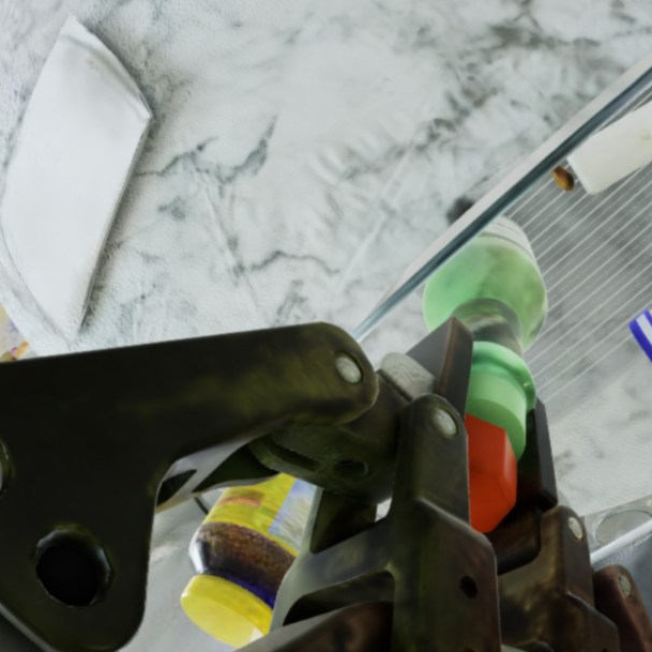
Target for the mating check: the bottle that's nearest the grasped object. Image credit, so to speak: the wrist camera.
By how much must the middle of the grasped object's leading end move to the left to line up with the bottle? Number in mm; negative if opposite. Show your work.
Leading end at [460, 457], bottle at [474, 442]
Gap along the axis ≈ 1.5 mm
Pushed straight on, it lands at [460, 453]
Its miss has a component of 13.0 px to the left
Scale that way ≈ 4.64 px/mm
Offset = 13.0 / 4.64 = 2.8 mm
So: -2.8

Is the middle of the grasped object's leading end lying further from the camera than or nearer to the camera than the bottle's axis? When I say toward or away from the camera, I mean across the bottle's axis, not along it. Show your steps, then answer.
Leading end at [460, 457], bottle at [474, 442]
Gap along the axis ≈ 1.5 mm
Pushed straight on, it lands at [460, 453]
Its miss has a component of 12.3 px further from the camera
Scale that way ≈ 3.64 px/mm
Offset = 12.3 / 3.64 = 3.4 mm
So: Further
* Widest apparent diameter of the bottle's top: 102 px
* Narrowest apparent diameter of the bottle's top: 81 px
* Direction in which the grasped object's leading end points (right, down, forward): [0.11, -0.43, 0.89]
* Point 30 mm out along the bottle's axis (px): [465, 548]
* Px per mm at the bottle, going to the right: 4.7
